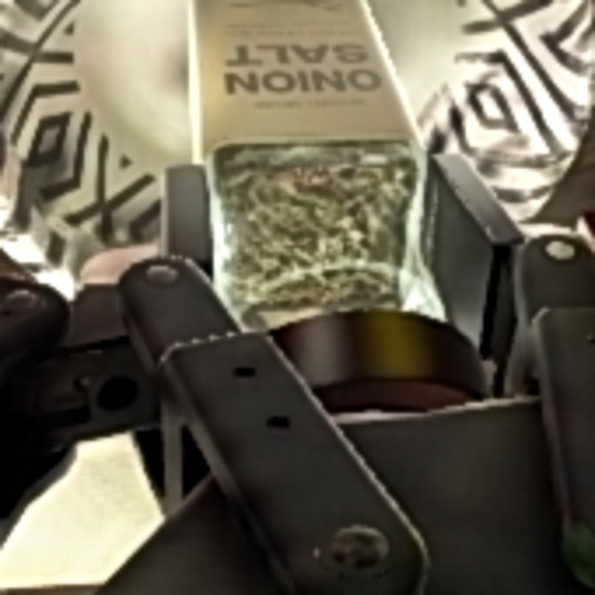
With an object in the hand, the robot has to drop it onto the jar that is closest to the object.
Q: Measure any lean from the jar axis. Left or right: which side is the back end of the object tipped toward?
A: Left
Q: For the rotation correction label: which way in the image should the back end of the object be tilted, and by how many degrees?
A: Right, 1.7°
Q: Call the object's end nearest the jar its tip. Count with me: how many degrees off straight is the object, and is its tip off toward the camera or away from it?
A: 4.1 degrees, toward the camera.
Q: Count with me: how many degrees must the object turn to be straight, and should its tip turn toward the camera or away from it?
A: 4.1 degrees, away from the camera.
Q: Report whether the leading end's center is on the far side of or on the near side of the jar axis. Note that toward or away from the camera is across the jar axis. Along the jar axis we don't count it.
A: near side
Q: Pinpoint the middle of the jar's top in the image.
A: [332, 344]
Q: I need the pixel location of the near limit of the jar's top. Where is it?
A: [316, 262]
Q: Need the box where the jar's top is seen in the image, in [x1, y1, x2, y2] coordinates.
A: [217, 261, 446, 414]
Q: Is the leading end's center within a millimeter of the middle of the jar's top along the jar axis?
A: no
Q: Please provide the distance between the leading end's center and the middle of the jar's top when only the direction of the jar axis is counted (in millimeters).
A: 14 mm
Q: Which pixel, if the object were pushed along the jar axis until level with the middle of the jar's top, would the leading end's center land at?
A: [331, 332]
